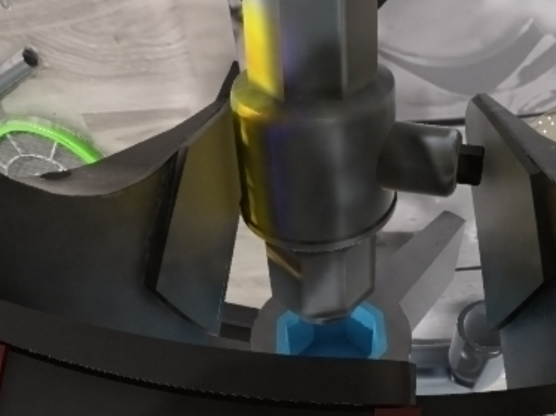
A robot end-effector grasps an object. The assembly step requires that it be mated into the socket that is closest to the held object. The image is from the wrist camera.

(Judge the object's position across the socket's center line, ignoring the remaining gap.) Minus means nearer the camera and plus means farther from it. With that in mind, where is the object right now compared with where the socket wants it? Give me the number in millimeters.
-2.8 mm
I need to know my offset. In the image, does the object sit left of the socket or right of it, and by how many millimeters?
Left of it, 1.8 mm
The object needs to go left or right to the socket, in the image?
Right
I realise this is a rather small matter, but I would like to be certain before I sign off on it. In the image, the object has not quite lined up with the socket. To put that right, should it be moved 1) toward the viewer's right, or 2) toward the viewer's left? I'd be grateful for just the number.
1
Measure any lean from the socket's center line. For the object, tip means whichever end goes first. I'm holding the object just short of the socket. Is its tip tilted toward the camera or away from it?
Toward the camera.
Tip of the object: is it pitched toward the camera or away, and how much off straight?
Toward, 9°
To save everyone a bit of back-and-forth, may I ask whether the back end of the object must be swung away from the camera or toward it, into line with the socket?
Toward
